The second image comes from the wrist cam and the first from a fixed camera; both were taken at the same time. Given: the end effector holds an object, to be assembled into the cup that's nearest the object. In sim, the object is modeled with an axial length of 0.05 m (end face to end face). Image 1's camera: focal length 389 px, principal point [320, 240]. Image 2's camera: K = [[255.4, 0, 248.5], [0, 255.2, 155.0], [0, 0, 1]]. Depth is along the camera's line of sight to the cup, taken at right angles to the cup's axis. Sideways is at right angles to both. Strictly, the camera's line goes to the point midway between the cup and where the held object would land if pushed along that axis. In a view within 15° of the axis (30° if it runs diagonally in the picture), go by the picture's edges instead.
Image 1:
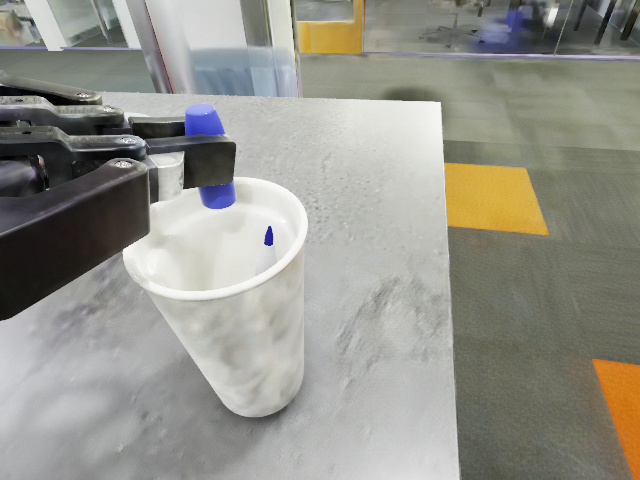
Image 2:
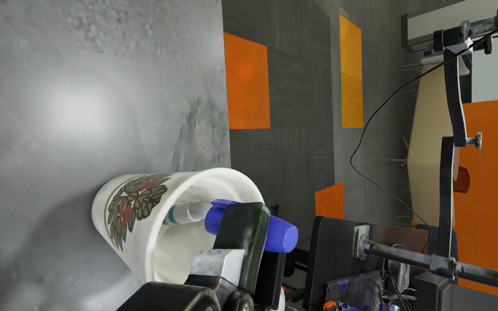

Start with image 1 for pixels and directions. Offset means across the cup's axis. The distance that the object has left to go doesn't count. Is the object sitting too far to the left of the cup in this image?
No

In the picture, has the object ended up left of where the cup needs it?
No

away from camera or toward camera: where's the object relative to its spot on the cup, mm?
away from camera, 17 mm

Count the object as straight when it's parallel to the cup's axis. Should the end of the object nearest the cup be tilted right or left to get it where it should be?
right

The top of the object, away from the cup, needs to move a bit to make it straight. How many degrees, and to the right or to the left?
2° to the left

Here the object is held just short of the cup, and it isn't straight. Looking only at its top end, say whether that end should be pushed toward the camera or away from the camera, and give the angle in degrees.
Away from the camera, 3°

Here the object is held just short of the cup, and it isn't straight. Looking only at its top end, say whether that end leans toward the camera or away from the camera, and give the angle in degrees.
Toward the camera, 3°

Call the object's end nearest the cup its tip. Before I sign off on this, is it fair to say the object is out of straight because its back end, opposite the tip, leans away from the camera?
No
